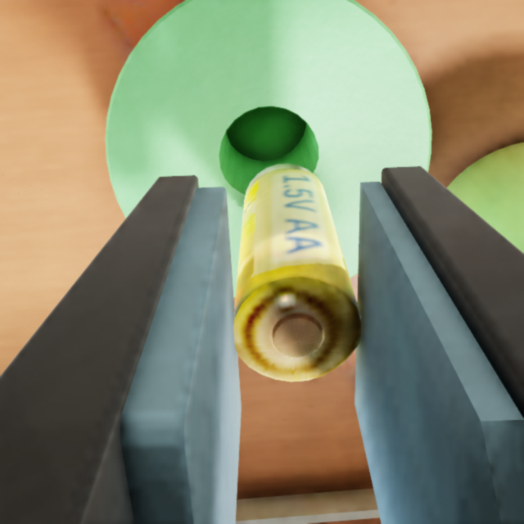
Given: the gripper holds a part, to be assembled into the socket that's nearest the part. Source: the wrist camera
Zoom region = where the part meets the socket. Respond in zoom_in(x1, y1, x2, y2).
zoom_in(140, 50, 450, 360)
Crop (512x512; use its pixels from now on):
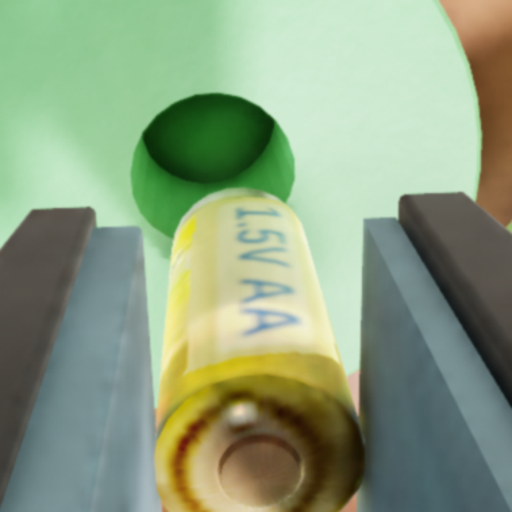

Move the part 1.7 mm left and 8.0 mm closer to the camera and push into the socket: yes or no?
Yes. It's already straight, so go ahead.

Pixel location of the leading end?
[239, 250]

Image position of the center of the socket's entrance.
[212, 176]

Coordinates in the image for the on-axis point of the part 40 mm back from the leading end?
[258, 435]

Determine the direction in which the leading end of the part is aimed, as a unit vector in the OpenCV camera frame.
[0.00, -0.41, 0.91]

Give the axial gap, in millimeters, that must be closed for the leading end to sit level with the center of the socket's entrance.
Can't tell exactly when looking along the axis: probably 0 to 10 mm. A side view would settle it.

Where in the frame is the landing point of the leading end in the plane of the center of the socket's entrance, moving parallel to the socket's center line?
[238, 247]
